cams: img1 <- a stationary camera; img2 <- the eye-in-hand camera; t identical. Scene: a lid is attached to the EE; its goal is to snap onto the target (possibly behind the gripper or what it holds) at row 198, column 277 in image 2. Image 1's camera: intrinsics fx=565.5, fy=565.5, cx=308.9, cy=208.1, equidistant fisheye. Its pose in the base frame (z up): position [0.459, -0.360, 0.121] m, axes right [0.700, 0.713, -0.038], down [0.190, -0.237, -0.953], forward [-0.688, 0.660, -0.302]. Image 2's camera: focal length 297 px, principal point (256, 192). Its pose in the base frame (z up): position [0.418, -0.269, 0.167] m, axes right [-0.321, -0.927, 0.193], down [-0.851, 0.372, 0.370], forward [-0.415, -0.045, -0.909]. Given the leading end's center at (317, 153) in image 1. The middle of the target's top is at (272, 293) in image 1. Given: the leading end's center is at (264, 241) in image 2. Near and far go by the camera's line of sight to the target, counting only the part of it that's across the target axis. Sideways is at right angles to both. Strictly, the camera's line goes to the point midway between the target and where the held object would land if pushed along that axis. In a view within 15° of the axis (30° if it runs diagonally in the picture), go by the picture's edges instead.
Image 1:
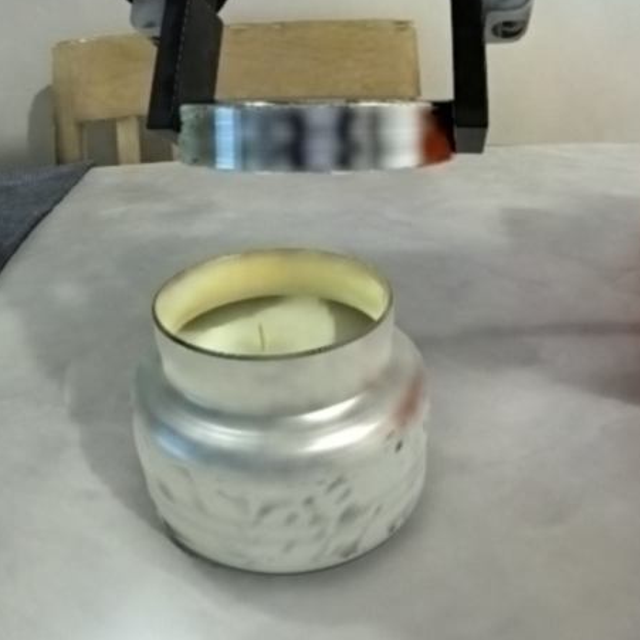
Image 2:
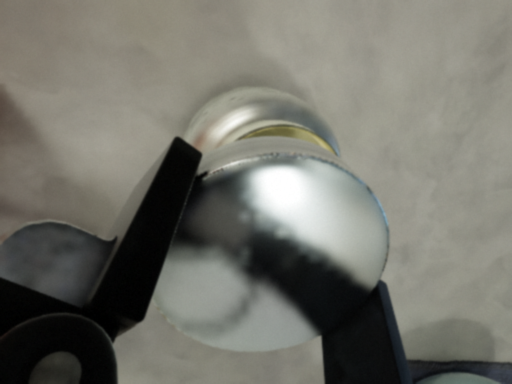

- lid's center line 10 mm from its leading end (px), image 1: (316, 110)
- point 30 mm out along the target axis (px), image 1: (264, 173)
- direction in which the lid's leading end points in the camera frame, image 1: [0.02, 0.98, 0.21]
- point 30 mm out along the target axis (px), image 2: (302, 235)
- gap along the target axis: 33 mm
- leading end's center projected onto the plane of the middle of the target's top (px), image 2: (246, 198)
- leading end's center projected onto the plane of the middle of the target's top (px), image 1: (321, 283)
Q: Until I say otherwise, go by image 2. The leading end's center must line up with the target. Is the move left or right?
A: right
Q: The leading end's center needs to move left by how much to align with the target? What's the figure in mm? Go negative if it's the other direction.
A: -11
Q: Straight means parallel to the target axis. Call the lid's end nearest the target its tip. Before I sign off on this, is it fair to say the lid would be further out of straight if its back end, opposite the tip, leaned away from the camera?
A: Yes
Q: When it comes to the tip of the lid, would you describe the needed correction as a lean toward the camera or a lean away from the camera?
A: Away
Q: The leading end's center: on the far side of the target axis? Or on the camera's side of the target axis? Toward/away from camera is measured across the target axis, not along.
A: camera's side
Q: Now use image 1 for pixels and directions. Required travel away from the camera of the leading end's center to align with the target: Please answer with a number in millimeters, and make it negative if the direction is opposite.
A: -4
